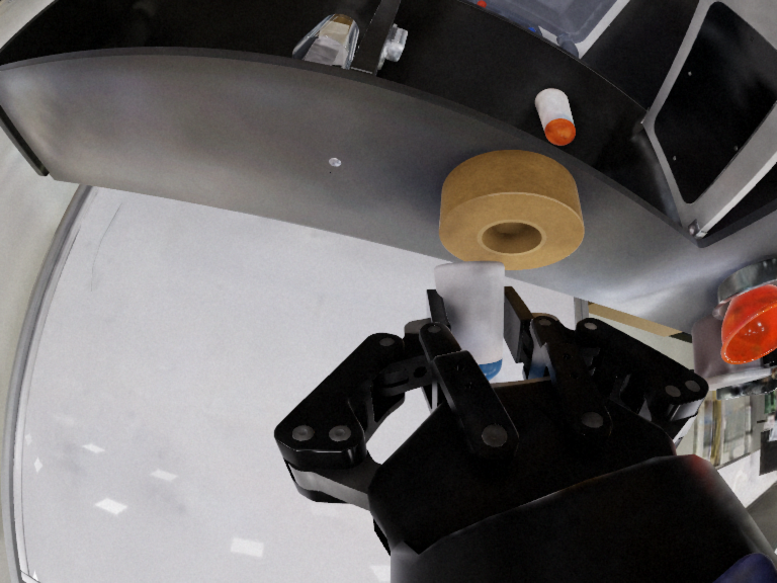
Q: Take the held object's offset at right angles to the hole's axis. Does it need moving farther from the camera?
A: Yes.

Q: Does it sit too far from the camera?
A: No.

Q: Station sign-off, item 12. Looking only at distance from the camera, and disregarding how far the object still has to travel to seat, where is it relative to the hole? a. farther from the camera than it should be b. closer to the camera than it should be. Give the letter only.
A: b

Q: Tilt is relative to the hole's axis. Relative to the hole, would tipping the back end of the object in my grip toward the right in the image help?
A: No

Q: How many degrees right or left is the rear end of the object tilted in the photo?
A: 5° right.

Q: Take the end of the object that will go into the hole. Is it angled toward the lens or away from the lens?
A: Toward the lens

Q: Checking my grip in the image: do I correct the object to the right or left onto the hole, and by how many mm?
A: Right, 23 mm

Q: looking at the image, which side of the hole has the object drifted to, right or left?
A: left
